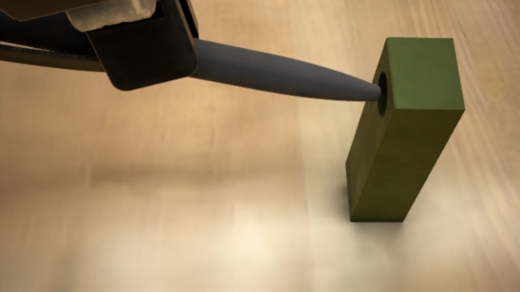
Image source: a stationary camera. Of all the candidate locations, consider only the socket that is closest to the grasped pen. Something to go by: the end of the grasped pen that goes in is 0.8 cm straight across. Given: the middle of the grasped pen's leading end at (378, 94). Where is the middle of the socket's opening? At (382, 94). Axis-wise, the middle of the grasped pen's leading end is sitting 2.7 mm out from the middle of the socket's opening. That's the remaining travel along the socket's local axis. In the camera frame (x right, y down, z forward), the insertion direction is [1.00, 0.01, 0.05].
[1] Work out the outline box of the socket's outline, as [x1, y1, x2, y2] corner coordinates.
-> [377, 71, 387, 117]
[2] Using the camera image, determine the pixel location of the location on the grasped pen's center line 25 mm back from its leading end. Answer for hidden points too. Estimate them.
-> (293, 78)
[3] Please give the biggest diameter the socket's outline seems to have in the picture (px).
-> 46
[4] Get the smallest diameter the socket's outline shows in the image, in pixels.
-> 10
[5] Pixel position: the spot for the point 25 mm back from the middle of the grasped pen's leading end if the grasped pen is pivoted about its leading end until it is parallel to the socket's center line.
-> (288, 92)
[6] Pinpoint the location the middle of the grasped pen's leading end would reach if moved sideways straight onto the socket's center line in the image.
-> (372, 93)
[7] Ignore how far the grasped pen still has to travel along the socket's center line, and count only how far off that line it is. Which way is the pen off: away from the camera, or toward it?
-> toward
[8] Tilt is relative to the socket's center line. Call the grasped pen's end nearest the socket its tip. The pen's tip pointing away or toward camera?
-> away
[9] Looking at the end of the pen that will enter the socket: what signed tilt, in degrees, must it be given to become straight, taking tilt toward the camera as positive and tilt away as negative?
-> 13°
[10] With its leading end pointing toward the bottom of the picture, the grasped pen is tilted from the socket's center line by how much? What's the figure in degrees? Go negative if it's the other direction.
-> +9
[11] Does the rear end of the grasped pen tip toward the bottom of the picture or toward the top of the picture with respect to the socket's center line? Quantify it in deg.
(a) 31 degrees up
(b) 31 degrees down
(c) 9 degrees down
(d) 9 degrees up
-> d
